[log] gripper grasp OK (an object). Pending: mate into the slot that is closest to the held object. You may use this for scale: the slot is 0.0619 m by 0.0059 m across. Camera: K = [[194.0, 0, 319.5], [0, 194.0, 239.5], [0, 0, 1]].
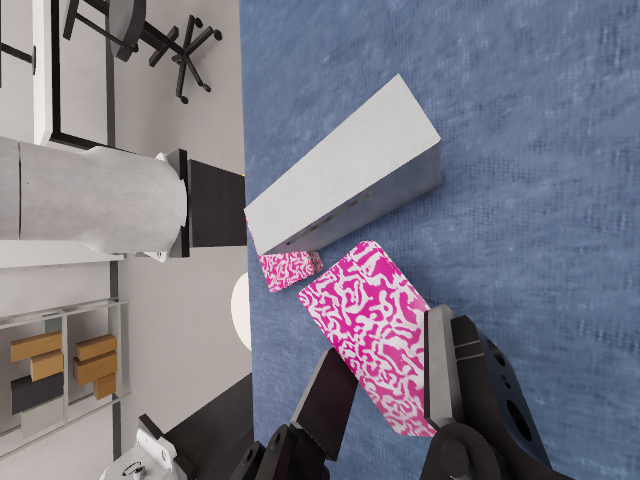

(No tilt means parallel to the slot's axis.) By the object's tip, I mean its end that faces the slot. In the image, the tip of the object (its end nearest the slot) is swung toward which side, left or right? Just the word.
left
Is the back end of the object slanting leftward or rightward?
It slants rightward.
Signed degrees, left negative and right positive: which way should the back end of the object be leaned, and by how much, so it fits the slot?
-16°
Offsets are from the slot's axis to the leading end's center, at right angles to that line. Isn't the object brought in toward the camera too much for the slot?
Yes
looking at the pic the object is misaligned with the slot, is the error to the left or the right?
to the left
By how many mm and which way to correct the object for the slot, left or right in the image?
8 mm right
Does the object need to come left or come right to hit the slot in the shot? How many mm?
Right, 8 mm
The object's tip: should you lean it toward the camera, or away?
away
